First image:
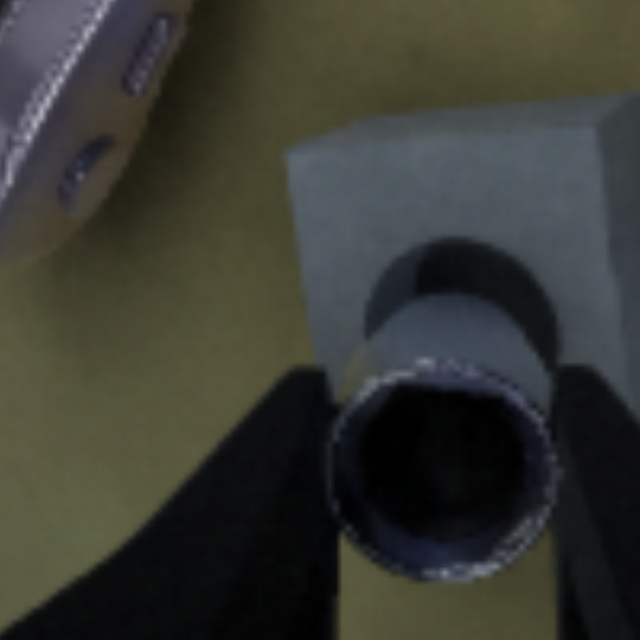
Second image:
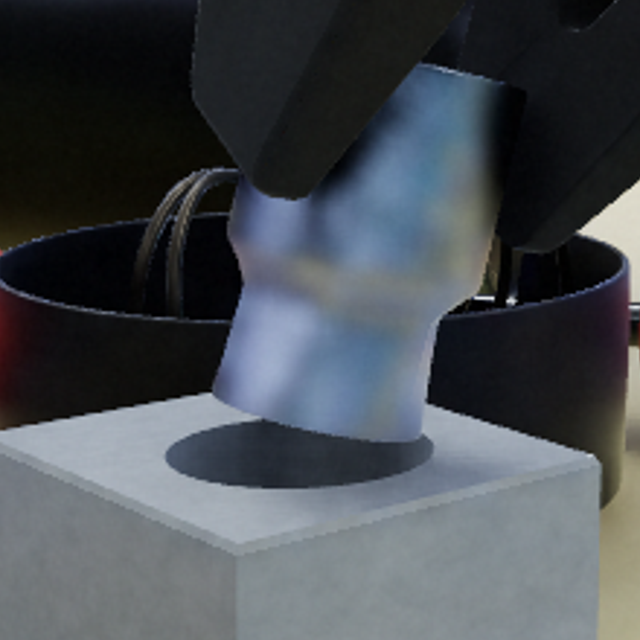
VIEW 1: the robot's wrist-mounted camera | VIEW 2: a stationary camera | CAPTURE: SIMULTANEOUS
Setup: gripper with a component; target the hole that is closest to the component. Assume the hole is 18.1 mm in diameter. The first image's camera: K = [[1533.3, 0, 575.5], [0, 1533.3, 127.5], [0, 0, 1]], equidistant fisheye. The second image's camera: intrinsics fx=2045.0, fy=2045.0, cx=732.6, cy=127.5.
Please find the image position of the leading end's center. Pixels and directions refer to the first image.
[451, 371]

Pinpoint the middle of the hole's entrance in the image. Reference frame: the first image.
[460, 338]

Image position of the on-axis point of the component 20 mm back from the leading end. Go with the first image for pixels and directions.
[442, 452]

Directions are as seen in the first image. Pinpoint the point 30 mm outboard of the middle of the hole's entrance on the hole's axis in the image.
[341, 448]

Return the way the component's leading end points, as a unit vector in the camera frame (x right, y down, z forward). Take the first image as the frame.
[-0.05, -0.15, 0.99]

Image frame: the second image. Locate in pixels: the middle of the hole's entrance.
[301, 450]

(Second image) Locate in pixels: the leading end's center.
[316, 416]

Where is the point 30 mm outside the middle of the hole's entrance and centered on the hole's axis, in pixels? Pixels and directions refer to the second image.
[302, 13]

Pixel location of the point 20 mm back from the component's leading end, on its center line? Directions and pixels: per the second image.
[386, 129]

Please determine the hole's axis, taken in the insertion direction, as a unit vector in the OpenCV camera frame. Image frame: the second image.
[-0.03, 0.99, 0.12]

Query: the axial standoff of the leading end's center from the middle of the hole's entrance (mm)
2.9 mm

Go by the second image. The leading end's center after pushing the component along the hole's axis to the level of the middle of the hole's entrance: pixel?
[316, 457]

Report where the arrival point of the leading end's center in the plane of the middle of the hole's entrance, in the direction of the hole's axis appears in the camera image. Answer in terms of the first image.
[460, 362]

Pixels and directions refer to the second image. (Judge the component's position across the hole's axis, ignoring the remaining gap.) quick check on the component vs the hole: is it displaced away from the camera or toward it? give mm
toward the camera, 1.9 mm

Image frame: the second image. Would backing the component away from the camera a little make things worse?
No

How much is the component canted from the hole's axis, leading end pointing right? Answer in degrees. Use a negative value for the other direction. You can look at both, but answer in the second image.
-13

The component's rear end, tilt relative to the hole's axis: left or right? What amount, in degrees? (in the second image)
Right, 13 degrees

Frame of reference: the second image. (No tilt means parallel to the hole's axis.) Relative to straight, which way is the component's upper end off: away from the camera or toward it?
Its upper end is off away from the camera.

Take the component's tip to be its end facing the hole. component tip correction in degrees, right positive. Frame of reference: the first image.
15

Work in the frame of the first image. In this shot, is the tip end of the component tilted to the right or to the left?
It's tilted to the left.
